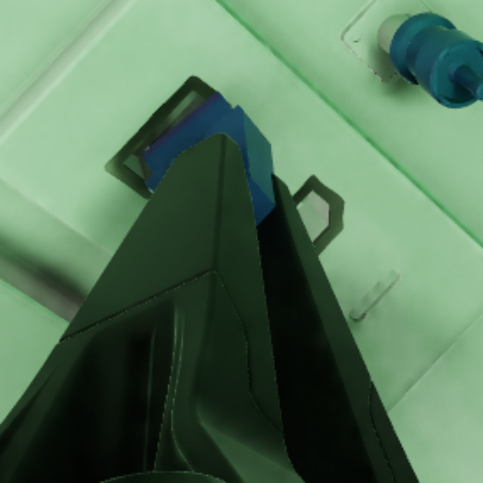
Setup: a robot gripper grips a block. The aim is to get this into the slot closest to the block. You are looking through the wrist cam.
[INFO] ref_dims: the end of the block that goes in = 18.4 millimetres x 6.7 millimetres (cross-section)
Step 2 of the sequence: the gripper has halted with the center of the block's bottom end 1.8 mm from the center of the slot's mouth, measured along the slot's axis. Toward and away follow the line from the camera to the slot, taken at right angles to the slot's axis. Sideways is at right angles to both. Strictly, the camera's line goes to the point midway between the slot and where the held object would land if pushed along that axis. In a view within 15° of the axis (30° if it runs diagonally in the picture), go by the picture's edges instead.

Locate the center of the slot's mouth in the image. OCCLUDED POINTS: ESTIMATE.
(170, 137)

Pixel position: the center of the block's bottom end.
(189, 132)

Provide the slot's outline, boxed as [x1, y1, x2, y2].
[121, 88, 219, 185]

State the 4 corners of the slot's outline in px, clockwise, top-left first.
(193, 88), (219, 111), (149, 185), (121, 164)

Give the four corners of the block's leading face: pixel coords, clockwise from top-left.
(141, 153), (217, 89), (236, 112), (161, 175)

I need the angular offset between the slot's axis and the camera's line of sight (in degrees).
31 degrees

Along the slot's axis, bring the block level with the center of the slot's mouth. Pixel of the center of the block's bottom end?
(187, 128)

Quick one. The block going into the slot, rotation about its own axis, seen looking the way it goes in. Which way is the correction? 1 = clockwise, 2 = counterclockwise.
2

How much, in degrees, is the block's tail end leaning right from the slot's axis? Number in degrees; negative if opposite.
+1
